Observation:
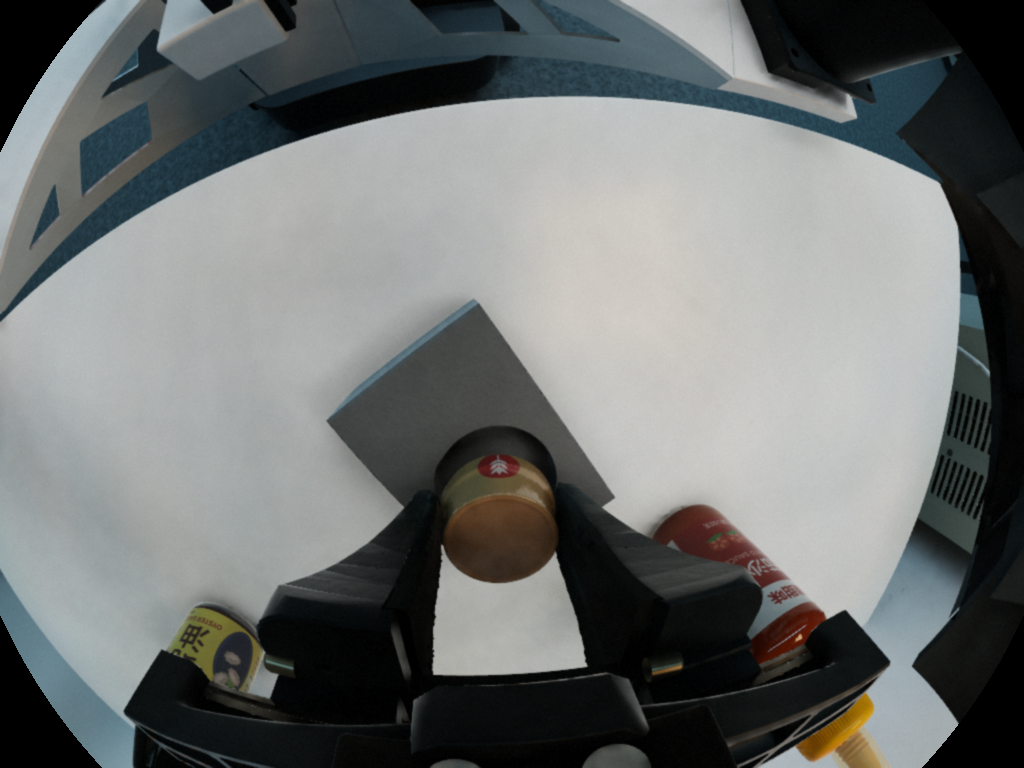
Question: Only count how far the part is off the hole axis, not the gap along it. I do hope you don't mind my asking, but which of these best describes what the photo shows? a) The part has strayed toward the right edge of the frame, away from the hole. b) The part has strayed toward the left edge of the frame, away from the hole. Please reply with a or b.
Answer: b
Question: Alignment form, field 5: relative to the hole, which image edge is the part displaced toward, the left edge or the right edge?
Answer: Left edge
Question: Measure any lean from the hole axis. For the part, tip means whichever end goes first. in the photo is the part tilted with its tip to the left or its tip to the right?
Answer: right
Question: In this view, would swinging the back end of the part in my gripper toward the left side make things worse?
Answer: Yes
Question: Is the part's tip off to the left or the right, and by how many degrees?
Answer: The right, 3°
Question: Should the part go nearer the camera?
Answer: Yes
